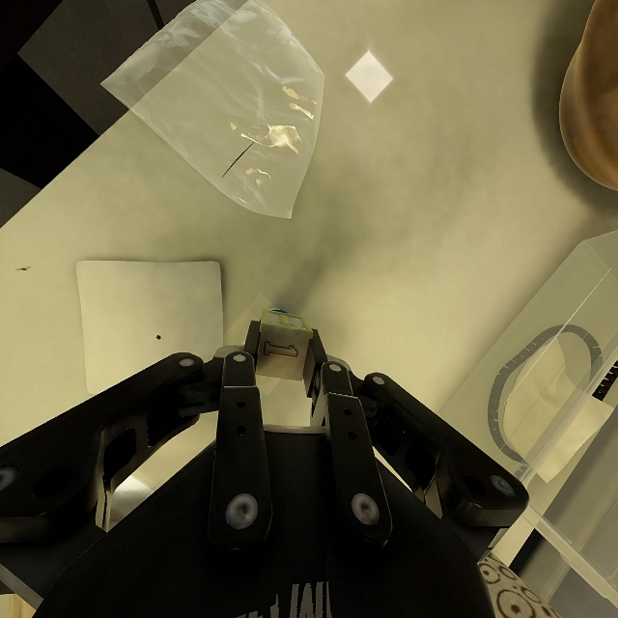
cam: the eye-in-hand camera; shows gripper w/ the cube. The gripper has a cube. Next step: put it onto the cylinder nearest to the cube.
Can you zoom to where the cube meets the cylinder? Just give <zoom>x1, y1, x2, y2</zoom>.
<zoom>240, 280, 340, 380</zoom>
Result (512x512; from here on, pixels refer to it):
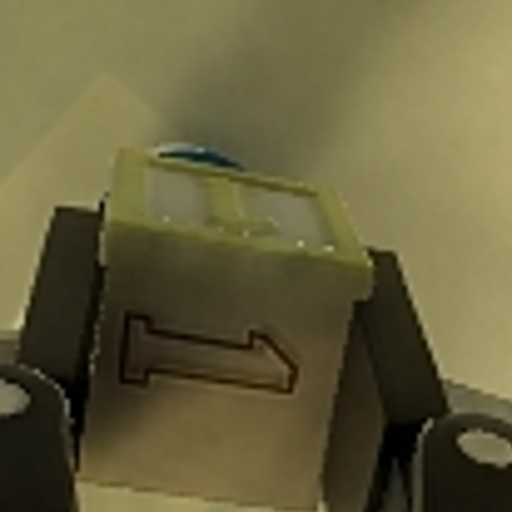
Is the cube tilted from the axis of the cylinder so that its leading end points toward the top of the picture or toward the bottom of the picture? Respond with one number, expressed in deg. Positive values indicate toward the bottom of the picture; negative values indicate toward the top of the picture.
-13
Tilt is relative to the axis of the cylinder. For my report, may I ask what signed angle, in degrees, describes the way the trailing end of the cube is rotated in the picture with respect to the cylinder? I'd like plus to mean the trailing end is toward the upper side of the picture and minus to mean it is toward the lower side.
-13°
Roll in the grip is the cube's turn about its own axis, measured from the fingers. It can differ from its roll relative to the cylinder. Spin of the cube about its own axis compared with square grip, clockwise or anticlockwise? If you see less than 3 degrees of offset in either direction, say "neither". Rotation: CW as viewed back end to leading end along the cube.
neither
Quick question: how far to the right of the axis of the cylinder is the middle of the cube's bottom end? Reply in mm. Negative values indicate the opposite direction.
1.8
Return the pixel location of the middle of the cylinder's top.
x=186, y=242
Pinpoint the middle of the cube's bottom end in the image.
x=207, y=276
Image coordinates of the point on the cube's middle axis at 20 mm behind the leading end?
x=214, y=335
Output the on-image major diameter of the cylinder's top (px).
191 px
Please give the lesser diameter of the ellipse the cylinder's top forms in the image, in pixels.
183 px
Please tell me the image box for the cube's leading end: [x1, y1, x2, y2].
[74, 145, 341, 398]
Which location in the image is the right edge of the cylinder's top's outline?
x=281, y=241
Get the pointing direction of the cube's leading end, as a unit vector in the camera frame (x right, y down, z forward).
[-0.15, -0.24, 0.96]
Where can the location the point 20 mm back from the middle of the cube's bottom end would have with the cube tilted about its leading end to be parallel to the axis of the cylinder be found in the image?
x=216, y=297
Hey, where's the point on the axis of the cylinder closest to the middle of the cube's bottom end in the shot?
x=193, y=262
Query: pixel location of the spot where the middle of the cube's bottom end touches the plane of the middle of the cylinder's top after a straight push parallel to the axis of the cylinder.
x=198, y=255
